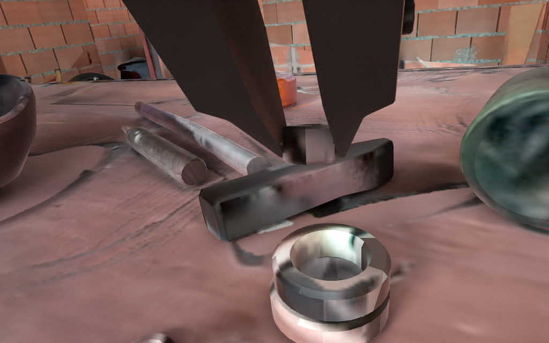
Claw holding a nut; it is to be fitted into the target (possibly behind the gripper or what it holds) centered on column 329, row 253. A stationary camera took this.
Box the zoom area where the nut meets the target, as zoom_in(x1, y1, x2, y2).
zoom_in(200, 103, 440, 343)
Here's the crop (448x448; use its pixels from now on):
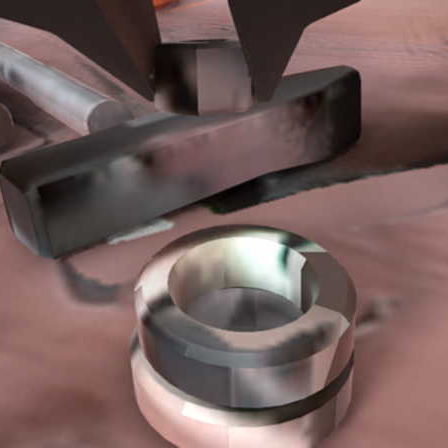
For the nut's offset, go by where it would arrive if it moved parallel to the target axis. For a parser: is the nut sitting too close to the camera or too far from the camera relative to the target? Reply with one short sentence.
It is too close to the camera.
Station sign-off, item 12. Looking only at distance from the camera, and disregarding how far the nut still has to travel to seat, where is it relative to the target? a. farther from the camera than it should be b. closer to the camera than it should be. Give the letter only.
b
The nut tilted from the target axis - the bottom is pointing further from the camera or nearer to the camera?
nearer
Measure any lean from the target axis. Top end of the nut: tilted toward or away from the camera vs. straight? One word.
away
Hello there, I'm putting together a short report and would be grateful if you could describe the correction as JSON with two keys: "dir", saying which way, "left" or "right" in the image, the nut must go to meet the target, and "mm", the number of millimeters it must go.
{"dir": "right", "mm": 4.5}
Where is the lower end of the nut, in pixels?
(206, 108)
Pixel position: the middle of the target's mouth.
(242, 280)
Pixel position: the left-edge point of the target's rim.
(169, 281)
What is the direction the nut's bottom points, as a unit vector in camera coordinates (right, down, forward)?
[0.04, 0.98, 0.17]
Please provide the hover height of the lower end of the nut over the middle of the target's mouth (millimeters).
33.9
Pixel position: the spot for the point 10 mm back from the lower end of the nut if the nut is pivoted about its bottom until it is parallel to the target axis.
(202, 43)
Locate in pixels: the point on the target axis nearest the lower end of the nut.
(236, 99)
